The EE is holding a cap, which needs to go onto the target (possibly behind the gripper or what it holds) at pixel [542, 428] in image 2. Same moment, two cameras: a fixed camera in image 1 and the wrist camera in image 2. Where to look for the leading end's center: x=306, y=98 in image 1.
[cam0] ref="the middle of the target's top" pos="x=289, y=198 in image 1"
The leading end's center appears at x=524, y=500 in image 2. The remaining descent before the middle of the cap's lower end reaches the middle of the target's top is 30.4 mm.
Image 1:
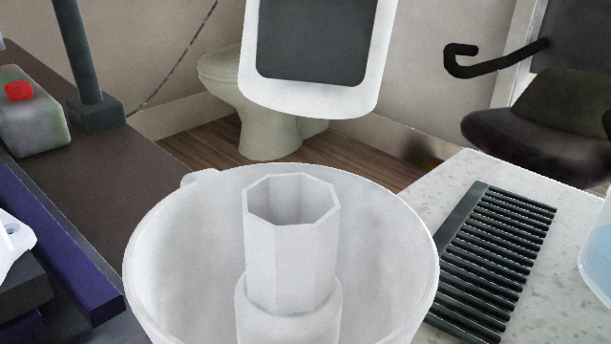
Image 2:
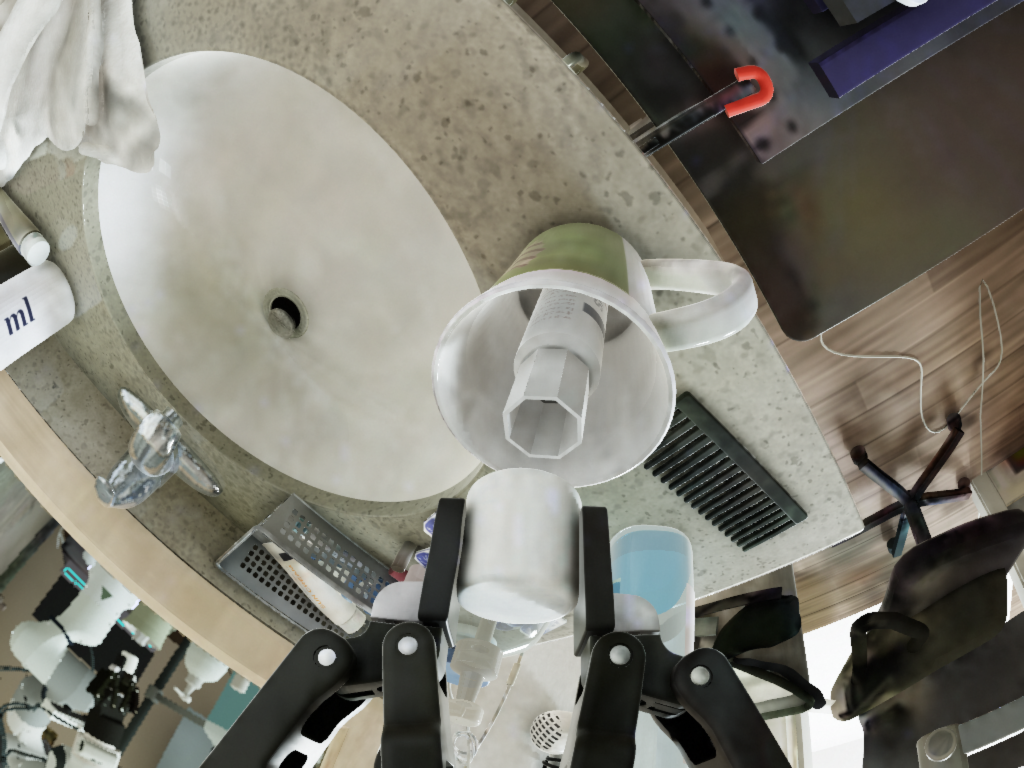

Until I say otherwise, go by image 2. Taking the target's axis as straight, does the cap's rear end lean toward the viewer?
no
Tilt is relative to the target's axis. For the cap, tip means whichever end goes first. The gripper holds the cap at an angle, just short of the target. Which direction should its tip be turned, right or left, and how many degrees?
Right, 8 degrees
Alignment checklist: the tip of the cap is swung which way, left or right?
left
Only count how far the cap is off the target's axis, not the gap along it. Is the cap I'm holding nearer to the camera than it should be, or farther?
It's farther than it should be.
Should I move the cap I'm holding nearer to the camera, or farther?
I should move it nearer.
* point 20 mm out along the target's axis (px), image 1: x=290, y=135
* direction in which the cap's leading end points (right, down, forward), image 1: [-0.15, 0.90, 0.40]
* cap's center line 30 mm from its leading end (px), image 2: x=517, y=590
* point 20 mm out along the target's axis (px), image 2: x=532, y=468
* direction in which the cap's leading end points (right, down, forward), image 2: [0.08, -0.66, 0.75]
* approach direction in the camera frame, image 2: [0.20, -0.55, 0.81]
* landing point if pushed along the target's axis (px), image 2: x=540, y=436
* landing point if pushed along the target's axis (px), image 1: x=303, y=199
